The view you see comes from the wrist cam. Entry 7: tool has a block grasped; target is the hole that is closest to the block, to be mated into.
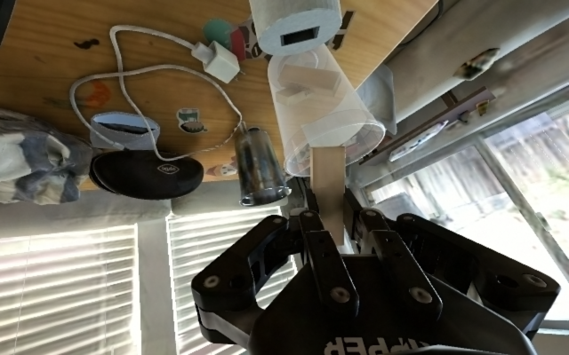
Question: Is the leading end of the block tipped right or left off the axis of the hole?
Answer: right

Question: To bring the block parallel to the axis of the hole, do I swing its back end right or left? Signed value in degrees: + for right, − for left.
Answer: 10

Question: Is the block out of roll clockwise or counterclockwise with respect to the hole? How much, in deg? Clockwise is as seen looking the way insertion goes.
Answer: clockwise, 2 degrees

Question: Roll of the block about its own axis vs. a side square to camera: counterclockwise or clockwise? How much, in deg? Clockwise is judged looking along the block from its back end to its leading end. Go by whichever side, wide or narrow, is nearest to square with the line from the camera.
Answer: clockwise, 12 degrees

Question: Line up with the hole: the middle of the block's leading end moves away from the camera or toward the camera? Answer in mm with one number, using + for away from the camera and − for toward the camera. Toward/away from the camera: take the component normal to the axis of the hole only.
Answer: 16

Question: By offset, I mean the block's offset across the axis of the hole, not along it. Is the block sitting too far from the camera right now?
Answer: No

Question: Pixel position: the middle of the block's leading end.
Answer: (326, 146)

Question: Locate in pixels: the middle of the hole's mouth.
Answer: (299, 36)

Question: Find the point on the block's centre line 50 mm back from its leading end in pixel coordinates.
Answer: (327, 211)

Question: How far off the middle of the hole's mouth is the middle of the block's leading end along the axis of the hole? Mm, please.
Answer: 84 mm

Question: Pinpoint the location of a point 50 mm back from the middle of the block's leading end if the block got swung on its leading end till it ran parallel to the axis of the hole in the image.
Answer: (338, 211)

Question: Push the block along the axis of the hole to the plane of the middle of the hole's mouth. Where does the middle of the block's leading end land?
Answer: (305, 23)
